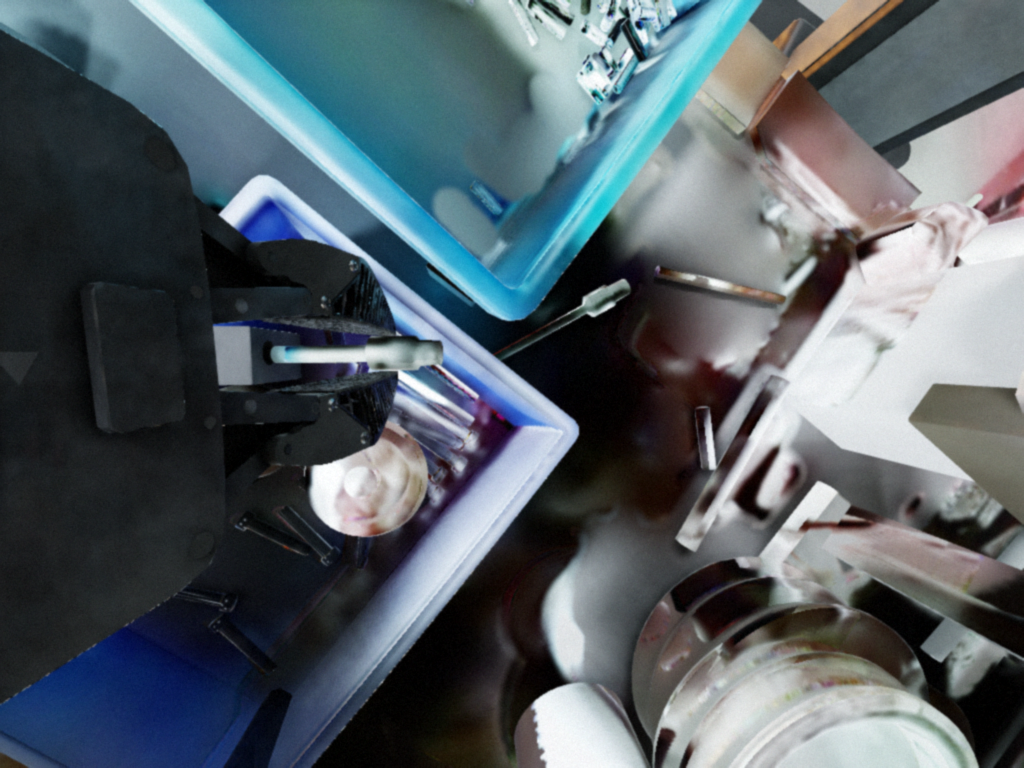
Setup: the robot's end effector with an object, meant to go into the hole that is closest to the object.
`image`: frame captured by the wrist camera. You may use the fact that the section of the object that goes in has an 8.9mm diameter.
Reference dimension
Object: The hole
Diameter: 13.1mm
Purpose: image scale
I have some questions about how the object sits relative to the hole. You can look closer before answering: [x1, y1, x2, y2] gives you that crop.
[240, 300, 360, 420]
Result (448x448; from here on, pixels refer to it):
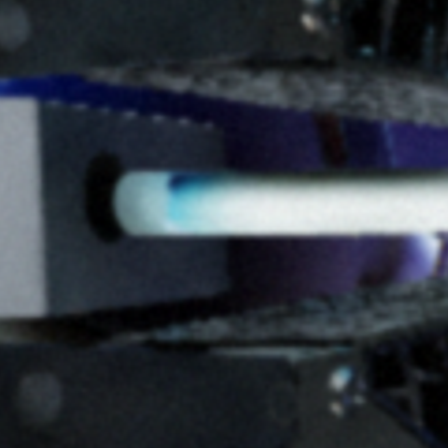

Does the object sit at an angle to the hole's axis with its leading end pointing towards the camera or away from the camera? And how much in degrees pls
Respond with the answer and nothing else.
11° away

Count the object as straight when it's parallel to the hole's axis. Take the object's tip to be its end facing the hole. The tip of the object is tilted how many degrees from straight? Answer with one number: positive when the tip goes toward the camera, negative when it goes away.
-11°

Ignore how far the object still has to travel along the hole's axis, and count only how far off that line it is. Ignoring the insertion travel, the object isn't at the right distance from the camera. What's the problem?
It's too close to the camera.

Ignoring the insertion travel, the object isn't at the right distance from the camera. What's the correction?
Move it farther from the camera.

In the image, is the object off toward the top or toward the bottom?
Bottom
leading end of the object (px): (135, 203)
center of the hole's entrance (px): (108, 197)
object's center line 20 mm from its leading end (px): (272, 202)
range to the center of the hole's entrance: 23.9 cm
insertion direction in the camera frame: [-0.99, 0.01, -0.12]
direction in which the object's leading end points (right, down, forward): [-1.00, 0.01, 0.06]
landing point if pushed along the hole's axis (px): (99, 203)
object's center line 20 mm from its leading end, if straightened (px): (285, 204)
